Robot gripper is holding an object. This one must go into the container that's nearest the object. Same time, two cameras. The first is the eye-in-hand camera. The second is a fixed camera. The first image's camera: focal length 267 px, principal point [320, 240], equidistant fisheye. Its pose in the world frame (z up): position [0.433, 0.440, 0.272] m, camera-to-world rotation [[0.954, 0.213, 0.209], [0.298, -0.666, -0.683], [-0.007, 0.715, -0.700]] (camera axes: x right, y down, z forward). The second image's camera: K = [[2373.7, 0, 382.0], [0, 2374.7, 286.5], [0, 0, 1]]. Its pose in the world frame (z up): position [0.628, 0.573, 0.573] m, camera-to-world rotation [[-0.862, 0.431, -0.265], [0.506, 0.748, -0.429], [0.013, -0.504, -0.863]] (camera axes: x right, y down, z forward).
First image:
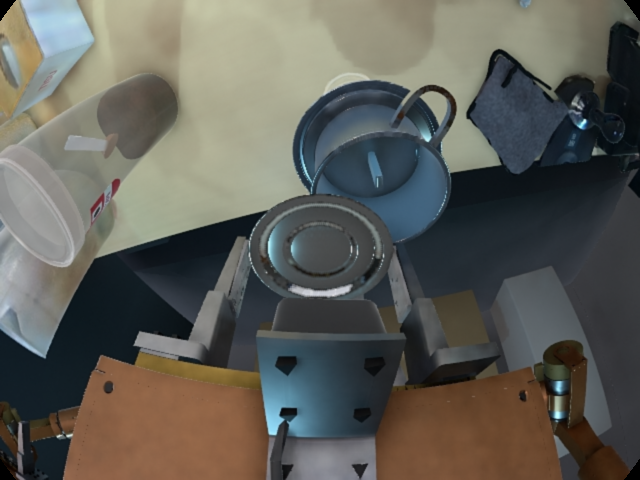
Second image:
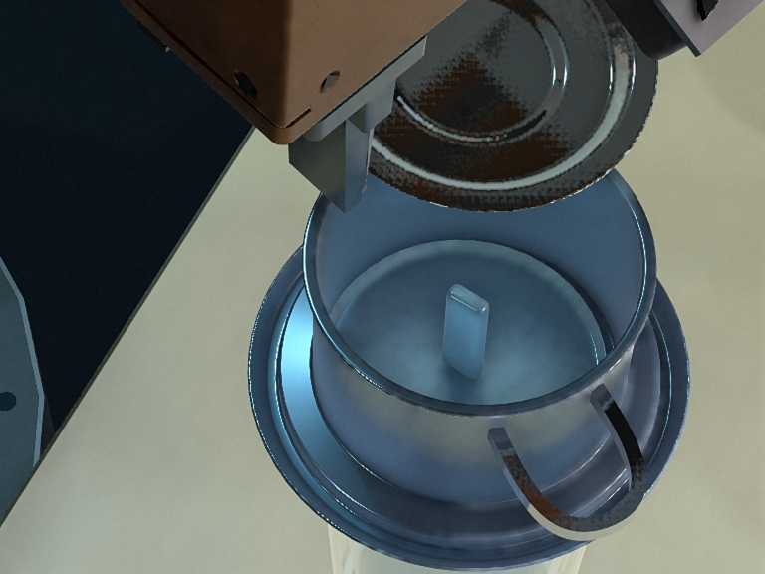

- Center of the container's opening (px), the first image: [383, 198]
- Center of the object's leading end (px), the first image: [320, 249]
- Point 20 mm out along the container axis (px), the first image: [391, 227]
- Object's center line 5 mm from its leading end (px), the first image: [320, 256]
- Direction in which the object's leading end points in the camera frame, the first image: [0.01, -0.61, 0.79]
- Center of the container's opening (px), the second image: [479, 257]
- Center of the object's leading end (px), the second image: [472, 66]
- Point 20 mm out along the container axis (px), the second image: [485, 203]
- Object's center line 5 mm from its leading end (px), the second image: [476, 53]
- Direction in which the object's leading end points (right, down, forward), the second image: [-0.12, 0.42, 0.90]
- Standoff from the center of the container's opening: 7.2 mm
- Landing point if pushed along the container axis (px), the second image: [471, 86]
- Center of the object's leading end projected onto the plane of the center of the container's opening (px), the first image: [320, 240]
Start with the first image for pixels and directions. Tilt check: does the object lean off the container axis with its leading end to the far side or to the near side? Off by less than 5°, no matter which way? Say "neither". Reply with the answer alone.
Far side
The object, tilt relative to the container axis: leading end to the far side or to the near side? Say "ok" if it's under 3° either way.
Far side
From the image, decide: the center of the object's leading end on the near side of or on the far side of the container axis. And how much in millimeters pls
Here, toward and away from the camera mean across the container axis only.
23.2 mm to the far side
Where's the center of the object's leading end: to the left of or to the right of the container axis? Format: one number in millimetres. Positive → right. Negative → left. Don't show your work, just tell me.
-34.1
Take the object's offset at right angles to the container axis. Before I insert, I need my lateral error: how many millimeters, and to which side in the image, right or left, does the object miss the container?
34.1 mm, left
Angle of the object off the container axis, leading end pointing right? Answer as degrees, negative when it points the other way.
-1.1
